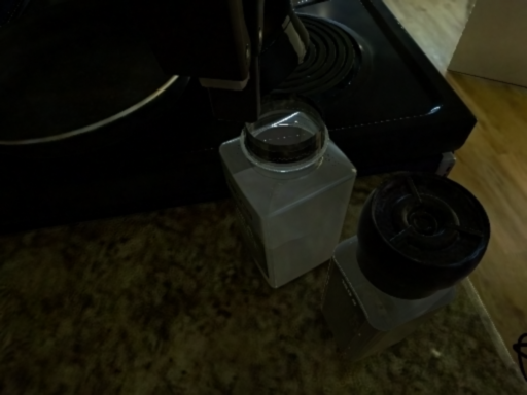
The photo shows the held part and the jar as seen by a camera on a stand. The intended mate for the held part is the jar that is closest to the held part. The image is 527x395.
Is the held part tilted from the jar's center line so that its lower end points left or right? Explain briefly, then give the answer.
Lower end at (259, 66)
10 mm back along its center line: (248, 49)
If it were straight, that would be at (258, 47)
The difference has a component of 9.6 px left
At about 2.09 px/mm, that's 9.6 / 2.09 = 4.6 mm
Its rear end leans asin(4.6 / 10) = 27° that way, so its lower end points right
Answer: right

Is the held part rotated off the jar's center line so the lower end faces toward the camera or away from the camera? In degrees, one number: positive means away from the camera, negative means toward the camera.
-3

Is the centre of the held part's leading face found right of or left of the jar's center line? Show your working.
Lower end at (259, 66), jar at (283, 117)
Gap along the axis ≈ 35.5 mm
Pushed straight on, it lands at (264, 120)
Its miss has a component of 19.2 px left
Scale that way ≈ 1.7 px/mm
Offset = 19.2 / 1.7 = 11.3 mm
Answer: left

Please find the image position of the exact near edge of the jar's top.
(286, 147)

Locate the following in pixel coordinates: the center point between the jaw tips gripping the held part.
(250, 82)
